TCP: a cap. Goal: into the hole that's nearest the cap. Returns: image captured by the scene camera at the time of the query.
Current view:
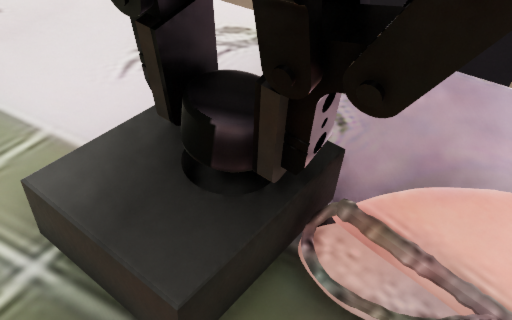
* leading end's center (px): (229, 142)
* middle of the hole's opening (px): (230, 159)
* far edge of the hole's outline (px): (232, 128)
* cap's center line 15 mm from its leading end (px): (235, 101)
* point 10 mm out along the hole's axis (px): (231, 134)
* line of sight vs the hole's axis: 48 deg
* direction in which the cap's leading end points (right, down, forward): [-0.15, 0.74, 0.66]
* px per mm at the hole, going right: 3.2
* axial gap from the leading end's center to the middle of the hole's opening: 6.6 mm
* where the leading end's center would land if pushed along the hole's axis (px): (229, 158)
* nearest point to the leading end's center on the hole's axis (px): (231, 143)

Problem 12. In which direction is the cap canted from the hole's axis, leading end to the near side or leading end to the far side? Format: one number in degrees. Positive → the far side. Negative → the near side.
0

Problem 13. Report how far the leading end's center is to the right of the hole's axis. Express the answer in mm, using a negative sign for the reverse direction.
-0.6

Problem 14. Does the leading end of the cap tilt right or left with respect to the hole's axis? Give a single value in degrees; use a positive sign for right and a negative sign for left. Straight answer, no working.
-5

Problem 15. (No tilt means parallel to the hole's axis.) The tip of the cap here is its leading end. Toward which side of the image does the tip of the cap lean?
Left
